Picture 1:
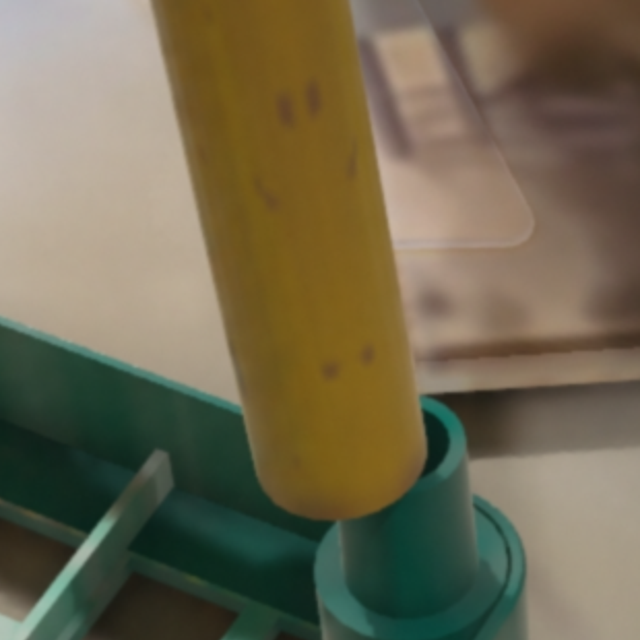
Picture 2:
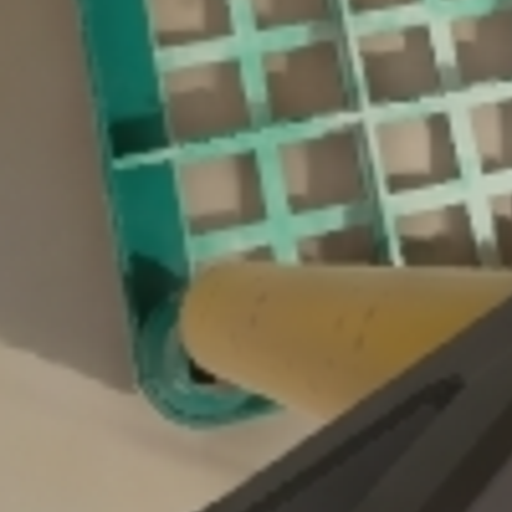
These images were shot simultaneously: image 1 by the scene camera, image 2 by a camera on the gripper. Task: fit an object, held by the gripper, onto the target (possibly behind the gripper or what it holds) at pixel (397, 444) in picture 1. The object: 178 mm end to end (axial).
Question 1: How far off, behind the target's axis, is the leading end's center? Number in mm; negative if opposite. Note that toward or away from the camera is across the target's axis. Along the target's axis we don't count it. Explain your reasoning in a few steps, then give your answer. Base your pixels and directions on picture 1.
Leading end at (341, 456), target at (397, 444)
Gap along the axis ≈ 3.1 mm
Pushed straight on, it lands at (343, 474)
Its miss has a component of 24.4 px toward the viewer
Scale that way ≈ 6.57 px/mm
Offset = 24.4 / 6.57 = 3.7 mm
Answer: -3.7
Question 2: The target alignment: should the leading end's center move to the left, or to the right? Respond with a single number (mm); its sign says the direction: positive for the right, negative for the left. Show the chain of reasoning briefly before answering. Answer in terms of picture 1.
Leading end at (341, 456), target at (397, 444)
Gap along the axis ≈ 3.1 mm
Pushed straight on, it lands at (343, 474)
Its miss has a component of 57.2 px to the left
Scale that way ≈ 8.76 px/mm
Offset = 57.2 / 8.76 = 6.5 mm
Answer: 6.5
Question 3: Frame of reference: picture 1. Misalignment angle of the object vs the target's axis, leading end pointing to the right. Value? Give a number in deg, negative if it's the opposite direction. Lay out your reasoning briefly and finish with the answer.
Leading end at (341, 456)
50 mm back along its center line: (274, 123)
If it were straight, that would be at (302, 135)
The difference has a component of 26.1 px to the left
At about 9.74 px/mm, that's 26.1 / 9.74 = 2.7 mm
Its tail end leans asin(2.7 / 50) = 3° that way, so its leading end points to the right
Answer: 3
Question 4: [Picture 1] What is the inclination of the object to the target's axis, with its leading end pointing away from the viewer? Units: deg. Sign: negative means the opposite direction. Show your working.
If it were straight, the object would be seen about 41° from end-on
It's seen about 44° from end-on
Its tail end leans 44 - 41 = 3° away from the viewer, so its leading end points toward the viewer
Answer: -3
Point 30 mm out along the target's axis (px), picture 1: (378, 260)
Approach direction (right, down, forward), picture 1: [0.09, 0.66, 0.74]
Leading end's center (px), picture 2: (233, 318)
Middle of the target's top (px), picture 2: (220, 361)
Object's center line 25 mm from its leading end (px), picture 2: (264, 325)
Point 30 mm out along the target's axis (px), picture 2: (242, 376)
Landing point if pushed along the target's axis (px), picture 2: (231, 318)
